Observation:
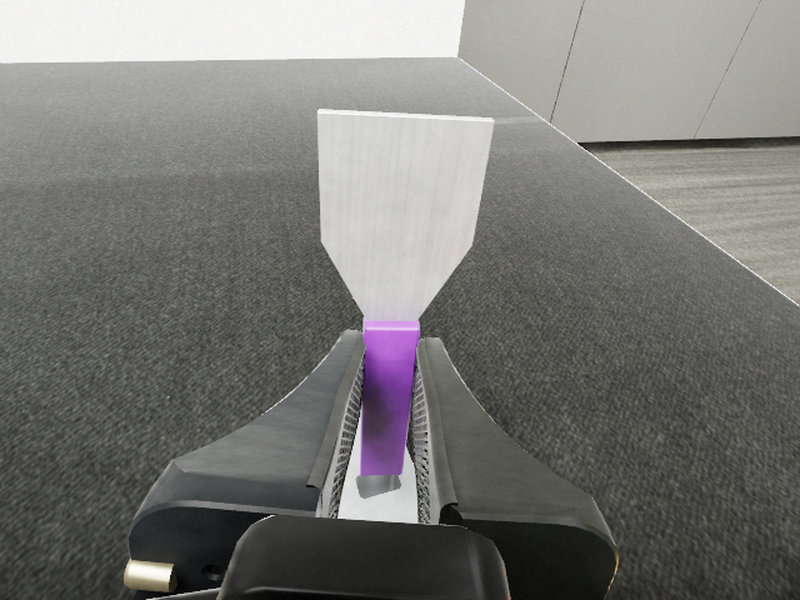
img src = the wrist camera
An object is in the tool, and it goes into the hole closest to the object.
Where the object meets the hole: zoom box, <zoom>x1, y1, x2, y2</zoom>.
<zoom>270, 350, 470, 550</zoom>
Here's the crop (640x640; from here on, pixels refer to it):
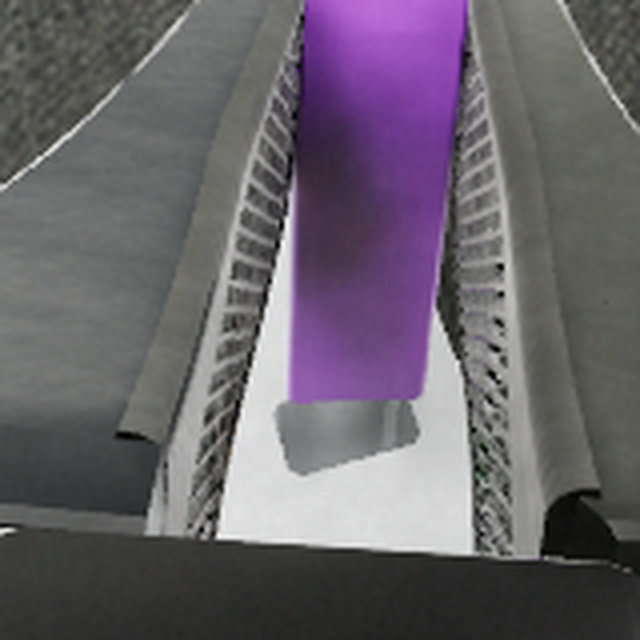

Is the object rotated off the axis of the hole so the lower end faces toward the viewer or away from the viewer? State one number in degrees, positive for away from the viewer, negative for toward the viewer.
-5

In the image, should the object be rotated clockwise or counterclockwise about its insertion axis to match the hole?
counterclockwise

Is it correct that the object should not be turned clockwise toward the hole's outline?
Yes

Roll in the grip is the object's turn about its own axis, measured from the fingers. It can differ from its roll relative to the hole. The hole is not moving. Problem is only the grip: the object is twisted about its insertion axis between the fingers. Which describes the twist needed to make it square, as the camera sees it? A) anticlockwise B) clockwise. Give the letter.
B

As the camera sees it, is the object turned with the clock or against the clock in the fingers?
against

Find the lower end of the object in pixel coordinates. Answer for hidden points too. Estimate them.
(353, 372)

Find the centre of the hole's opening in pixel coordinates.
(346, 423)

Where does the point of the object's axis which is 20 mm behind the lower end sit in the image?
(363, 245)

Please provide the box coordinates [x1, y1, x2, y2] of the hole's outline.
[269, 370, 424, 479]

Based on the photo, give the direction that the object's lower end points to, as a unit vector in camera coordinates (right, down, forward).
[-0.07, 0.80, 0.59]

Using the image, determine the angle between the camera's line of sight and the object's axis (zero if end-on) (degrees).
35°

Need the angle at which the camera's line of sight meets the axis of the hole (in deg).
28°

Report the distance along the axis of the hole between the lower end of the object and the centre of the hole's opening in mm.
11 mm

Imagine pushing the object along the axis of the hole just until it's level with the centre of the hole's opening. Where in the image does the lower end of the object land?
(349, 425)

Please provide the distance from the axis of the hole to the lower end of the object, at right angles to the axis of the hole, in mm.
0 mm
